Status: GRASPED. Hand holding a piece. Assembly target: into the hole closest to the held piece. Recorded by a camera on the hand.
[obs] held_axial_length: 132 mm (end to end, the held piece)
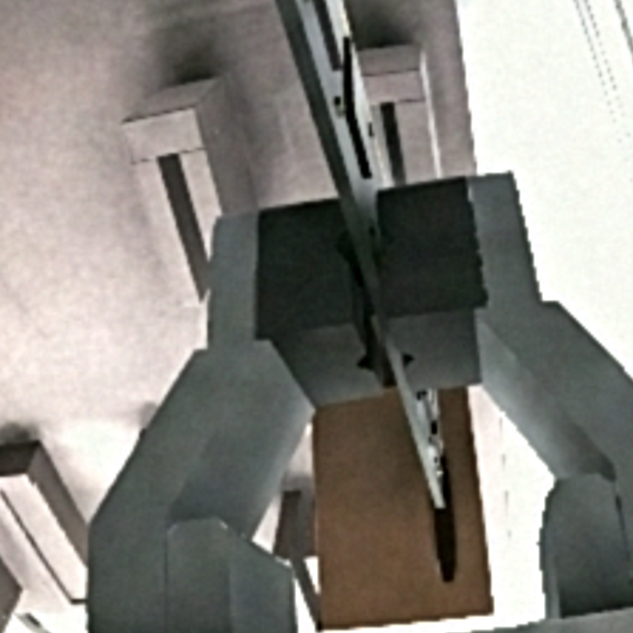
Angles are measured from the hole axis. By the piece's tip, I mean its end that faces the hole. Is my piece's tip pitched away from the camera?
No.
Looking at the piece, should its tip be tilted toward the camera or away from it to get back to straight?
away
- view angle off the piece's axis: 26 degrees
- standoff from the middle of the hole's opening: 2.7 mm
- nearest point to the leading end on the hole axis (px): (437, 495)
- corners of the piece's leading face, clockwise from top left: (422, 364), (429, 363), (444, 507), (436, 508)
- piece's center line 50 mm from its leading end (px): (388, 272)
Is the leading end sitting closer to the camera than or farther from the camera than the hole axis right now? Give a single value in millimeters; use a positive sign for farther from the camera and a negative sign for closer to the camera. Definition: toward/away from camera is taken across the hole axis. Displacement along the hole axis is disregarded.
+12.1
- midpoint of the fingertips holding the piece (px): (372, 213)
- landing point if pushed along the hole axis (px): (434, 437)
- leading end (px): (432, 432)
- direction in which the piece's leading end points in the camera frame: [0.18, 0.49, 0.85]
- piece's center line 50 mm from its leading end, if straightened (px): (396, 297)
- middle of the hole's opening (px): (439, 498)
